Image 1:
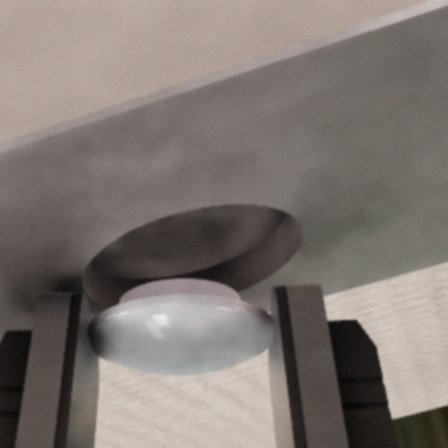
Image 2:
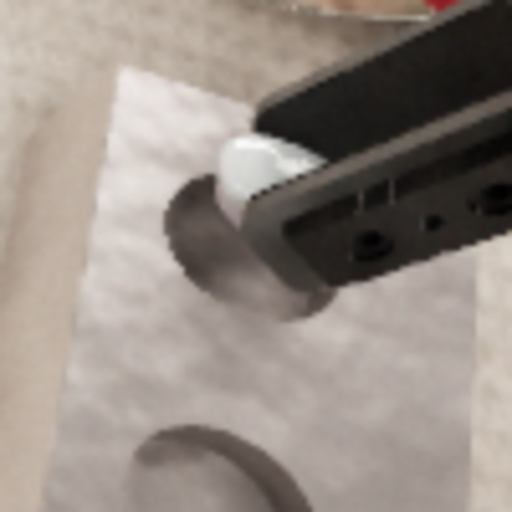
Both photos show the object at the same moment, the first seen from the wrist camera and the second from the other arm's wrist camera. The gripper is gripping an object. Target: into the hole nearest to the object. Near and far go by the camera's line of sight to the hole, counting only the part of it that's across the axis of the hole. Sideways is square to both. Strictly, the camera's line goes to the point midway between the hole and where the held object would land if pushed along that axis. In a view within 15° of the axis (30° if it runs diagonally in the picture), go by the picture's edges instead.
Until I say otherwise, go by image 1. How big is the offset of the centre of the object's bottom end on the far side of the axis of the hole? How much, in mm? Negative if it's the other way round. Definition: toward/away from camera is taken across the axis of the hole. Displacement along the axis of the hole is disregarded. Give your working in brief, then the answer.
Image 1: leading end at (179, 303), hole at (192, 264)
Image 2: leading end at (262, 212), hole at (253, 245)
Let g be the gap along the axis, d the offset away from image 1's camera, and s the offset to the right in image 1
s ≈ -3.5 mm
In image 1 it looks 5.6 mm out along the axis: 0.91 g + 0.41 d + 0.01 s = 5.6
In image 2 it looks -4.6 mm across the axis (down is positive): -0.85 d + 0.52 s = -4.6
Solving: g = 4.7 mm, d = 3.3 mm
Answer: 3.3

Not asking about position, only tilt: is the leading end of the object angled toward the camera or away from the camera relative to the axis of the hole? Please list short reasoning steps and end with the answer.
Leading end at (179, 303)
10 mm back along its center line: (181, 363)
If it were straight, that would be at (193, 362)
The difference has a component of 0.6 px toward the camera
At about 1.98 px/mm, that's 0.6 / 1.98 = 0.3 mm
Its rear end leans asin(0.3 / 10) = 2° that way, so its leading end points away from the camera
Answer: Away

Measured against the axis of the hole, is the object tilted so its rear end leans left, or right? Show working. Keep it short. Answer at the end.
Leading end at (179, 303)
10 mm back along its center line: (181, 363)
If it were straight, that would be at (193, 362)
The difference has a component of 12.0 px left
At about 6.5 px/mm, that's 12.0 / 6.5 = 1.8 mm
Its rear end leans asin(1.8 / 10) = 10° that way, so its leading end points right
Answer: Left
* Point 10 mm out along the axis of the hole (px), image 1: (207, 322)
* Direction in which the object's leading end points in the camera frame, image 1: [-0.01, -0.93, 0.36]
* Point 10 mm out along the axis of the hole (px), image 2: (301, 217)
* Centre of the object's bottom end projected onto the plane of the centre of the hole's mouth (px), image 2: (240, 225)
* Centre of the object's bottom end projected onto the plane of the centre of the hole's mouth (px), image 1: (173, 277)

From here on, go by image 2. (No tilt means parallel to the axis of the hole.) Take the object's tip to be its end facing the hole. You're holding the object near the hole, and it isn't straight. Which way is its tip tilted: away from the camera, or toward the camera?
toward

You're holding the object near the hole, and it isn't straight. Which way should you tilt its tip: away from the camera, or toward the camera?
away
